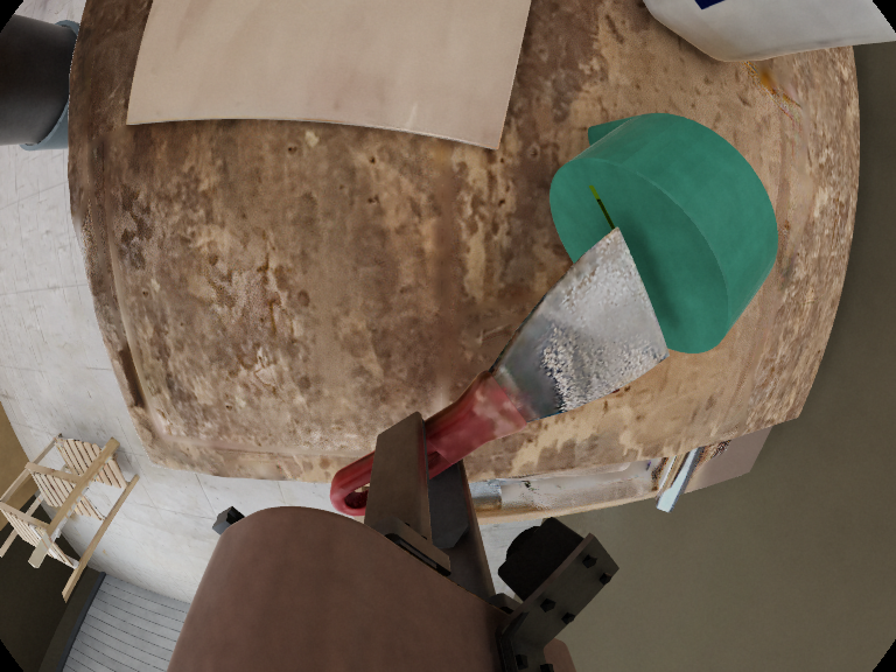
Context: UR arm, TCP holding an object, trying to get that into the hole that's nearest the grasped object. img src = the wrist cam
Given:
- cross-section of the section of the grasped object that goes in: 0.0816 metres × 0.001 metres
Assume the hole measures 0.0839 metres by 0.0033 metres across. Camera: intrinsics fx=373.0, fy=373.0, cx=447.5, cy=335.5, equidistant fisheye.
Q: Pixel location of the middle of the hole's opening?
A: (630, 264)
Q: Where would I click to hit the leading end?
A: (648, 297)
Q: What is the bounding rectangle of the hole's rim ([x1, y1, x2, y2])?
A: [598, 198, 654, 320]
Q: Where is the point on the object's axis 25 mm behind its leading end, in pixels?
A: (611, 325)
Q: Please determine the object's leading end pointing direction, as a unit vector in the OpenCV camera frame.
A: [0.81, -0.57, -0.11]
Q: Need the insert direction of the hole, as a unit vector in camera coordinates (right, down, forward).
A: [0.77, -0.64, 0.04]
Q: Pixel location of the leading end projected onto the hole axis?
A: (614, 279)
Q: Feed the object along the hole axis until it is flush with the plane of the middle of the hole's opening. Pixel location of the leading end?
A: (664, 280)
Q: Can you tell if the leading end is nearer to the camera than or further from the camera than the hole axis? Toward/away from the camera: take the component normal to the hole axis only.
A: nearer
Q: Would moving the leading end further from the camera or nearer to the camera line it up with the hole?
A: further
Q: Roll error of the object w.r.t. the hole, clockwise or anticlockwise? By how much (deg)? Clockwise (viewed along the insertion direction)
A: 1° anticlockwise
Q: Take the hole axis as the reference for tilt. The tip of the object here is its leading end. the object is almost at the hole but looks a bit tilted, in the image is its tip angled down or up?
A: its tip is angled down.
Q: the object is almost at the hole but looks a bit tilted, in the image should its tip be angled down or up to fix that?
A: its tip should be angled up.
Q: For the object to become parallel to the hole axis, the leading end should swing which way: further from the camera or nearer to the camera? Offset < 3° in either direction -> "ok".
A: further
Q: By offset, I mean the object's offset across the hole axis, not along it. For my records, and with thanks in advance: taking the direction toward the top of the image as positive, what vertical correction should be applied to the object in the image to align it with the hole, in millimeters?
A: +18.8 mm
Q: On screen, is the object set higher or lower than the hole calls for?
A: lower
